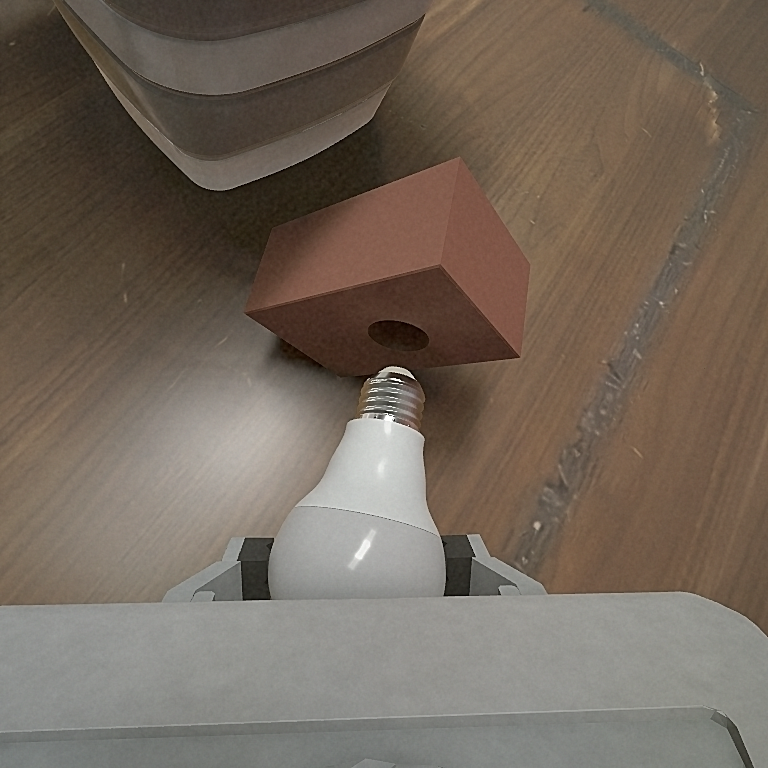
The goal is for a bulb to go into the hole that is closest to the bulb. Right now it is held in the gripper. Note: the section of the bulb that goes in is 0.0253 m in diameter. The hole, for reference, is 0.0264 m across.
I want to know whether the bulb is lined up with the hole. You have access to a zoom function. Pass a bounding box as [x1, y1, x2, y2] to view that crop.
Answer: [210, 230, 620, 640]
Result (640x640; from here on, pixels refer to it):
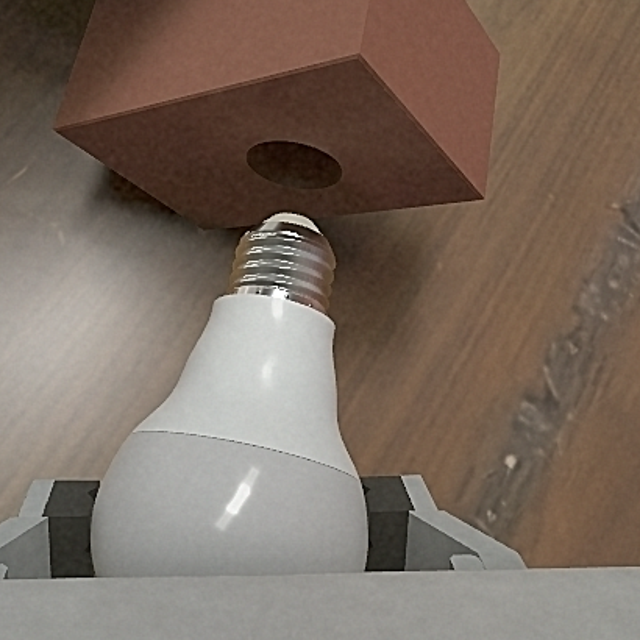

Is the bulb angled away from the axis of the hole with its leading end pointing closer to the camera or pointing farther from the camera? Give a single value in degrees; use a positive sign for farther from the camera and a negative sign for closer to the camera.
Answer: 2

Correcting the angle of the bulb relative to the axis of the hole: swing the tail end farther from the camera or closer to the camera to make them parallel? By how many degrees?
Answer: 2 degrees farther

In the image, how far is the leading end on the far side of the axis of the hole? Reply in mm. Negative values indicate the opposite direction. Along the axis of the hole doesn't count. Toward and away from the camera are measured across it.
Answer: -5.5
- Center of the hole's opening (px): (293, 166)
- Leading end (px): (294, 216)
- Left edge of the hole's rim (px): (245, 156)
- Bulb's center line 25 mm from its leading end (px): (275, 307)
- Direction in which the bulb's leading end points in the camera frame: [0.19, -0.90, 0.40]
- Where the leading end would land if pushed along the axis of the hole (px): (306, 158)
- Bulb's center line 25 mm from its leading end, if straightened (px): (275, 308)
